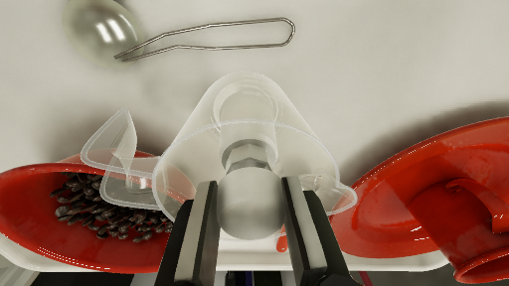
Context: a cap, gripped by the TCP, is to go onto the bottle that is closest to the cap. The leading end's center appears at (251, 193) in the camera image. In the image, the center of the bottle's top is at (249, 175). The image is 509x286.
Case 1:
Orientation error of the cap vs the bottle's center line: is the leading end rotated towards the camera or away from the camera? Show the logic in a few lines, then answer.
Leading end at (251, 193)
10 mm back along its center line: (251, 211)
If it were straight, that would be at (252, 212)
The difference has a component of 1.0 px towards the camera
At about 1.35 px/mm, that's 1.0 / 1.35 = 0.7 mm
Its tail end leans asin(0.7 / 10) = 4° that way, so its leading end points away from the camera
Final answer: Away
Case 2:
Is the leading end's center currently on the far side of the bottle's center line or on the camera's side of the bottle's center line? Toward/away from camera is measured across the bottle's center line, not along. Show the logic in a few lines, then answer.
Leading end at (251, 193), bottle at (249, 175)
Gap along the axis ≈ 14.2 mm
Pushed straight on, it lands at (249, 171)
Its miss has a component of 4.0 px towards the camera
Scale that way ≈ 1.3 px/mm
Offset = 4.0 / 1.3 = 3.1 mm
Final answer: Camera's side
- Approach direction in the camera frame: [-0.06, -0.60, 0.80]
